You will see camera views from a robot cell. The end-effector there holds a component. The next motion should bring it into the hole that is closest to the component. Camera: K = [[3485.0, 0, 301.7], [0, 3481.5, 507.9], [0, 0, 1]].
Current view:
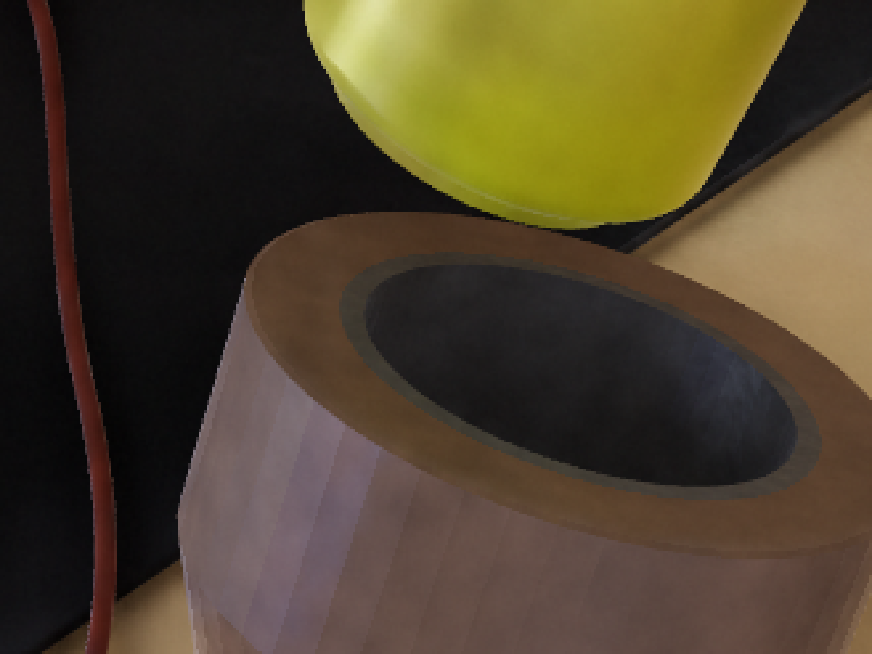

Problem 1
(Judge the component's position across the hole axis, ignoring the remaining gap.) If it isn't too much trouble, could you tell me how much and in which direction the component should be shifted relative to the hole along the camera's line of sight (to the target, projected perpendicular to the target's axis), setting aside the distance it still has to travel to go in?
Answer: 13.3 mm toward the camera
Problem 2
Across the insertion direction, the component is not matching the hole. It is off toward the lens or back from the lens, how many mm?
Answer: Back from the lens, 13.3 mm.
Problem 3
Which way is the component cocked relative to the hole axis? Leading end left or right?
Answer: left
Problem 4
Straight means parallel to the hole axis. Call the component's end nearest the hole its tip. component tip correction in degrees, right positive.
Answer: 10
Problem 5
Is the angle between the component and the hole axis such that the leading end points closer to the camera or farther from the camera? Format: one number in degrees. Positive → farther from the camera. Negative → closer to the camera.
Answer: 8
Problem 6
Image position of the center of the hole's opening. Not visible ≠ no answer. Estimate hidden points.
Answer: [581, 369]
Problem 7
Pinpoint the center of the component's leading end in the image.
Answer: [481, 123]
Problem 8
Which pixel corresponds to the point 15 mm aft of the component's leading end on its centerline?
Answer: [525, 43]
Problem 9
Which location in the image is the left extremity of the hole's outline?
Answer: [366, 298]
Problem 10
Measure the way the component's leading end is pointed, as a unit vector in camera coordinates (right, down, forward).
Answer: [-0.40, 0.72, 0.57]
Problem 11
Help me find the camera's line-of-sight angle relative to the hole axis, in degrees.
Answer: 67
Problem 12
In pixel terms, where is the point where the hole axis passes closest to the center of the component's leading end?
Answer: [637, 207]
